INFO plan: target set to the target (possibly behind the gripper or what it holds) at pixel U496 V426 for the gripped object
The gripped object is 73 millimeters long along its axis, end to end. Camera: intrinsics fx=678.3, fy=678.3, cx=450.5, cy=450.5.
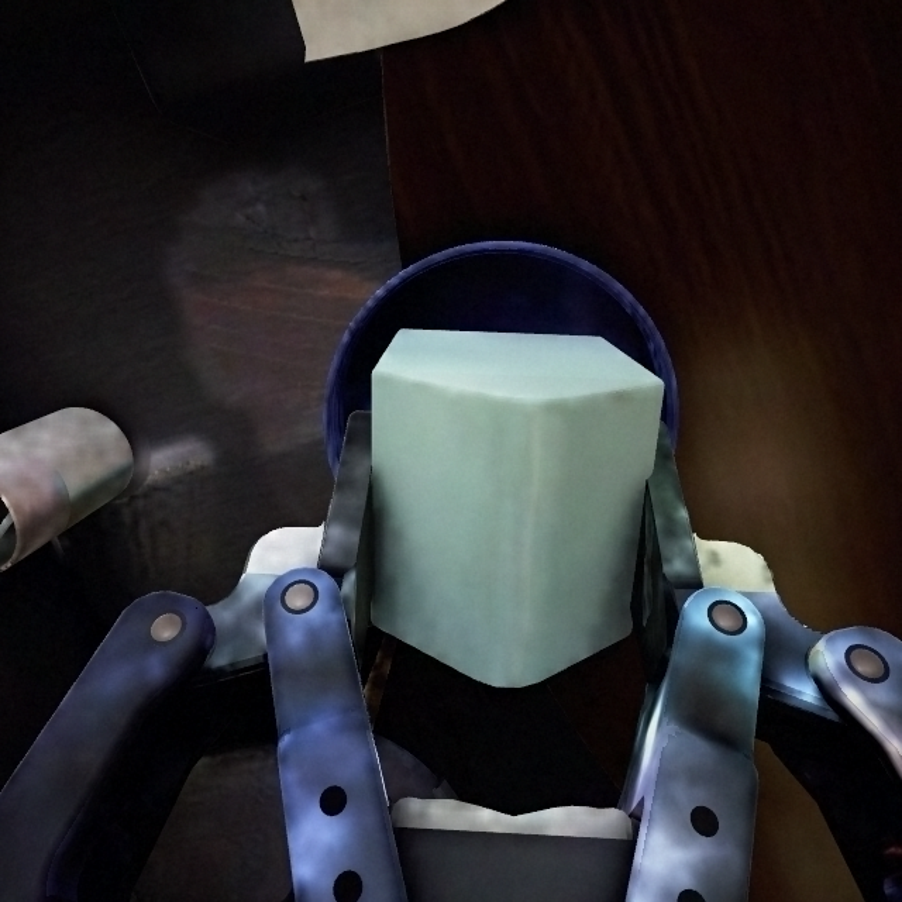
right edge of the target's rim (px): (673, 430)
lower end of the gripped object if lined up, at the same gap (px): (496, 429)
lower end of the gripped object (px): (494, 429)
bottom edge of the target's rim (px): (493, 582)
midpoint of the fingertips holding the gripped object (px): (504, 436)
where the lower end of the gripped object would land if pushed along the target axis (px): (494, 427)
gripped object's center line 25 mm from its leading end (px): (499, 459)
